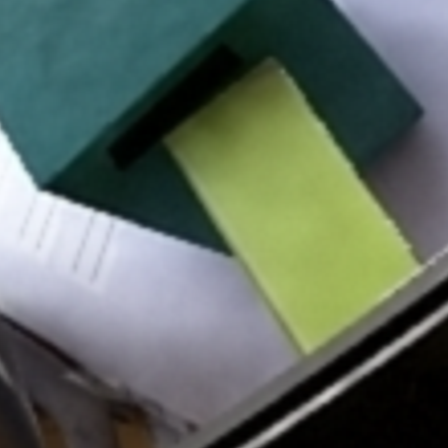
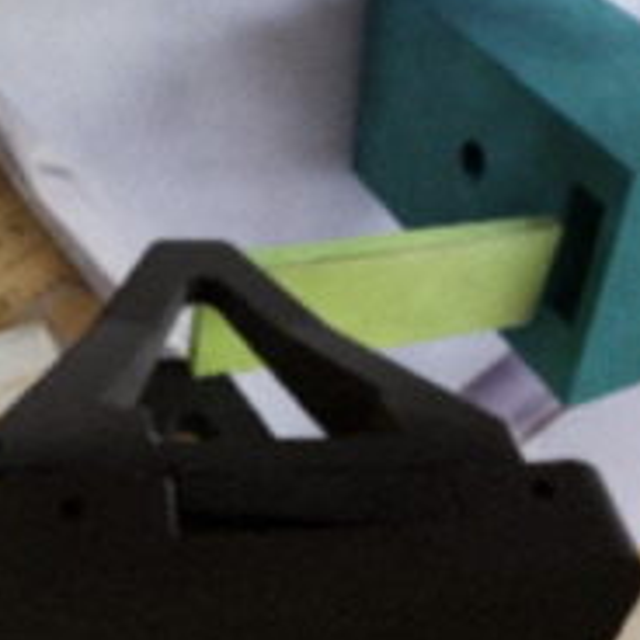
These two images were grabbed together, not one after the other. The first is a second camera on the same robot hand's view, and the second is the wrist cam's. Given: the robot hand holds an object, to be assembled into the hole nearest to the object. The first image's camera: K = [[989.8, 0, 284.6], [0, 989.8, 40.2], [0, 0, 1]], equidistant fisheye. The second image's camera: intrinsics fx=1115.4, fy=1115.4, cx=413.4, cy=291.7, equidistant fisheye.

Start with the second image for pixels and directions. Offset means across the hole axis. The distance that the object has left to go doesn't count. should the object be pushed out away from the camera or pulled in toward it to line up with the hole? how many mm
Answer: pulled in toward the camera, 9 mm

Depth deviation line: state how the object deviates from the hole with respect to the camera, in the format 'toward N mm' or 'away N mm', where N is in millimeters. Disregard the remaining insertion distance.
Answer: away 9 mm

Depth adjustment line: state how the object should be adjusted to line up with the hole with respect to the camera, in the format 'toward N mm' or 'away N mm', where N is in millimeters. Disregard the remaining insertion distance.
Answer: toward 9 mm

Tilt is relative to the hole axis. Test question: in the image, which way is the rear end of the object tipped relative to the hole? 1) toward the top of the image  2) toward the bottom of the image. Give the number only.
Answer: 1

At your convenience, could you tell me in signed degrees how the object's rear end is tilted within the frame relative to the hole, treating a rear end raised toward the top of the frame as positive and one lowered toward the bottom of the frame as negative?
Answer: +5°

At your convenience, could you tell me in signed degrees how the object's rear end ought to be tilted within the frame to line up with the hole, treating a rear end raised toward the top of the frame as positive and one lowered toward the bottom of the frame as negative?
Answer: -5°
